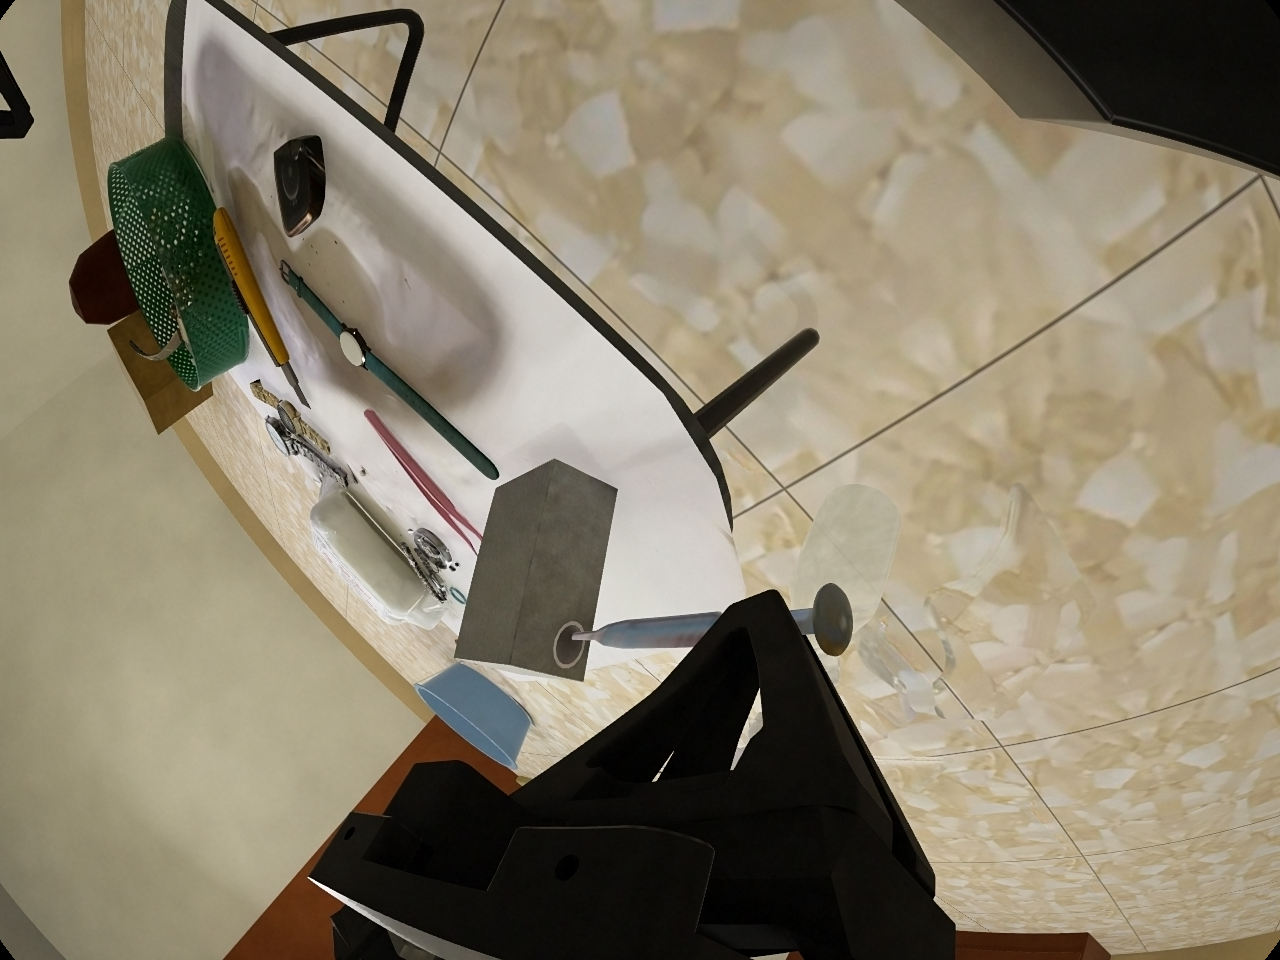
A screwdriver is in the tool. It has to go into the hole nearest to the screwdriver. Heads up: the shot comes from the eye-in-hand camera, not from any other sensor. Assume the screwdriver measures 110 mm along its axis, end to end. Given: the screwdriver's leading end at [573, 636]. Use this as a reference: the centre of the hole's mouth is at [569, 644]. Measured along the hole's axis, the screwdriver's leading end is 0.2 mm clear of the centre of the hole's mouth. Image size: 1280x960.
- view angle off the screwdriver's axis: 32°
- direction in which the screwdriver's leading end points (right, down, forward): [-0.63, 0.24, 0.74]
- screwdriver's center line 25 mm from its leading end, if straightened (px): [614, 635]
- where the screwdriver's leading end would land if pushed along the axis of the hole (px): [572, 636]
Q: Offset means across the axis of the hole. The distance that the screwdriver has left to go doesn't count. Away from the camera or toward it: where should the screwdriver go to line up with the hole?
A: Toward it
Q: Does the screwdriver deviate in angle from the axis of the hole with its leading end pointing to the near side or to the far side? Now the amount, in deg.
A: 1° to the far side
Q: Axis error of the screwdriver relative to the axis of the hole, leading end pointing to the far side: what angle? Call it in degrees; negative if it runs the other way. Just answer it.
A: 1
